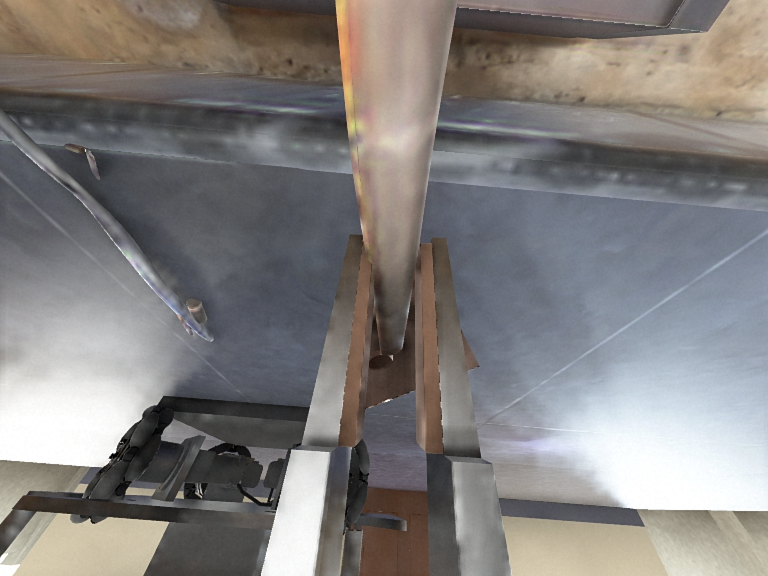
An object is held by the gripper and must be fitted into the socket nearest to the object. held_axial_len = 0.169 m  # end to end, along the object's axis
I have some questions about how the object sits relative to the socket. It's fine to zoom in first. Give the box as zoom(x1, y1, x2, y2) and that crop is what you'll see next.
zoom(340, 300, 440, 400)
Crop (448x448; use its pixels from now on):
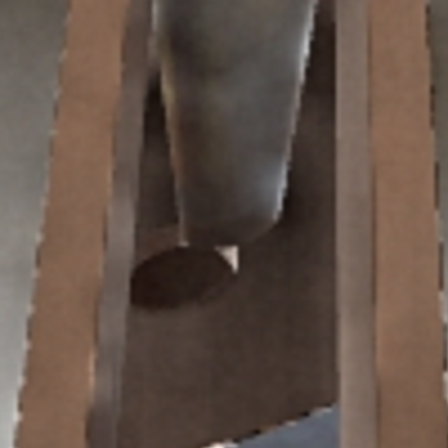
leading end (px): (229, 227)
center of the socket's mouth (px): (176, 266)
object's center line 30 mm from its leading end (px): (237, 80)
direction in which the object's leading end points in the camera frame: [0.00, 0.63, 0.78]
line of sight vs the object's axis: 23°
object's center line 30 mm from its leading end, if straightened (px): (244, 147)
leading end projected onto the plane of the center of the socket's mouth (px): (229, 227)
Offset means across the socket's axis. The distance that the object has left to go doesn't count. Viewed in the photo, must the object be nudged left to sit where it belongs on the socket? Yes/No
Yes
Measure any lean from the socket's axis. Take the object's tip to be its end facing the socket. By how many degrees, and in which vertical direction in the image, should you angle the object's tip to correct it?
11° up
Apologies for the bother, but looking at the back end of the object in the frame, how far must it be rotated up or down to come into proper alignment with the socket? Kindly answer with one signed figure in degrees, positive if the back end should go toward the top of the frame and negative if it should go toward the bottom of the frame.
-11°
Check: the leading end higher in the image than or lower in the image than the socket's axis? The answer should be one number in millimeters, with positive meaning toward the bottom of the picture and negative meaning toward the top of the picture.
-4
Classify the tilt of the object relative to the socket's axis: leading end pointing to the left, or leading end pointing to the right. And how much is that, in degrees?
right, 1°
